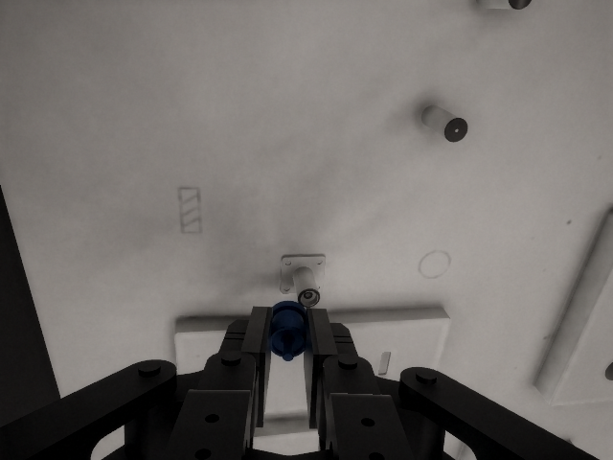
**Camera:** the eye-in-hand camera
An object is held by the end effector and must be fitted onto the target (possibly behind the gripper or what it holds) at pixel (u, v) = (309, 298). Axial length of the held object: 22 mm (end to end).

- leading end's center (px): (288, 316)
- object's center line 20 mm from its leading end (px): (287, 352)
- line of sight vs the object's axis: 35.5°
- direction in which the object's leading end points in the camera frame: [-0.02, -0.41, 0.91]
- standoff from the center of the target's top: 1.9 mm
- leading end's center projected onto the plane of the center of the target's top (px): (287, 313)

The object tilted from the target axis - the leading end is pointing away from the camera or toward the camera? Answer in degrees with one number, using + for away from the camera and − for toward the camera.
5.3

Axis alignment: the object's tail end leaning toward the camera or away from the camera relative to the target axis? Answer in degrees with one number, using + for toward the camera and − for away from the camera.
5.3

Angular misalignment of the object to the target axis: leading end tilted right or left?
right

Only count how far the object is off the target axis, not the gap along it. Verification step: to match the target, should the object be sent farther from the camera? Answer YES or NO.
NO

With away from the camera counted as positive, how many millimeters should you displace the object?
-4.2 mm

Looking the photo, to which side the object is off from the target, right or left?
Left

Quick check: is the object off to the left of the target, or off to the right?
It's off to the left.
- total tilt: 8.6°
